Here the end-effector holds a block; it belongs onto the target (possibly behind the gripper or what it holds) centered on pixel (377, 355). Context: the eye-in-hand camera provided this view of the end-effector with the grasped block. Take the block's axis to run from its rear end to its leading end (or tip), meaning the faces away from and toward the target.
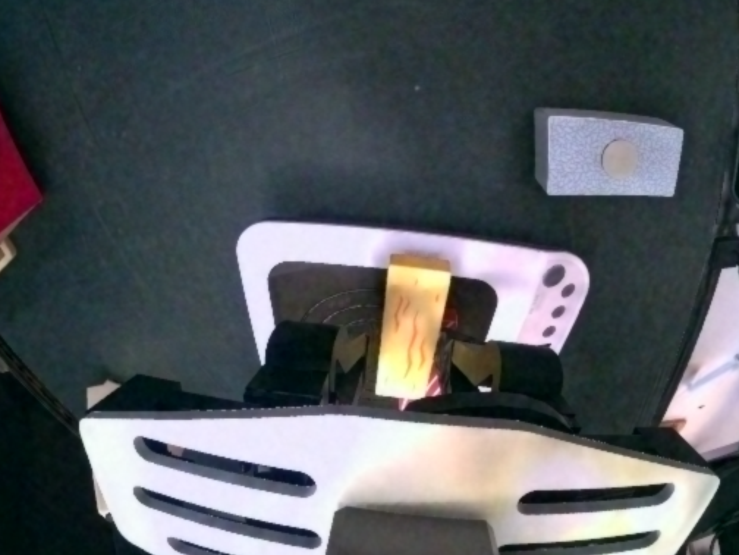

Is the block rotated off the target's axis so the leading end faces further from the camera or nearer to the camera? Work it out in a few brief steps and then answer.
Leading end at (409, 327)
10 mm back along its center line: (408, 341)
If it were straight, that would be at (408, 342)
The difference has a component of 1.3 px nearer to the camera
At about 1.6 px/mm, that's 1.3 / 1.6 = 0.8 mm
Its rear end leans asin(0.8 / 10) = 5° that way, so its leading end points further from the camera
Answer: Further
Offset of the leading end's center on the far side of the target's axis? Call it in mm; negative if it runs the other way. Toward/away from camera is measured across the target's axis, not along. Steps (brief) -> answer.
Leading end at (409, 327), target at (377, 355)
Gap along the axis ≈ 11.8 mm
Pushed straight on, it lands at (410, 311)
Its miss has a component of 47.1 px nearer to the camera
Scale that way ≈ 1.39 px/mm
Offset = 47.1 / 1.39 = 33.9 mm
Answer: -33.9
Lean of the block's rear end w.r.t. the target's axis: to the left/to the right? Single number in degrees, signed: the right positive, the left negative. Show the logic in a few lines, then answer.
Leading end at (409, 327)
10 mm back along its center line: (408, 341)
If it were straight, that would be at (408, 342)
The difference has a component of 0.3 px to the left
At about 2.24 px/mm, that's 0.3 / 2.24 = 0.1 mm
Its rear end leans asin(0.1 / 10) = 1° that way, so its leading end points to the right
Answer: -1
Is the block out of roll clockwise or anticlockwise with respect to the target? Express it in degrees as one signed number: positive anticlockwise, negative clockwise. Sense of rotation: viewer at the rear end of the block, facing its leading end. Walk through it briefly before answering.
Across its leading end, its midline runs from (382, 324) to (436, 330)
Matched to the target, that would run from (382, 324) to (436, 330)
So it's rolled about 0°
Answer: 0
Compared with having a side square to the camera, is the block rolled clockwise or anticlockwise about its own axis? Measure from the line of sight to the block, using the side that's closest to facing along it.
Clockwise
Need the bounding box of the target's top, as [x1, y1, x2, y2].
[229, 221, 549, 437]
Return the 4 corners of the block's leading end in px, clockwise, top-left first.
(389, 252), (451, 259), (424, 385), (377, 380)
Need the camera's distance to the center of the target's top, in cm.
20.6 cm
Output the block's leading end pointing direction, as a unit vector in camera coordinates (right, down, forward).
[0.08, -0.63, 0.77]
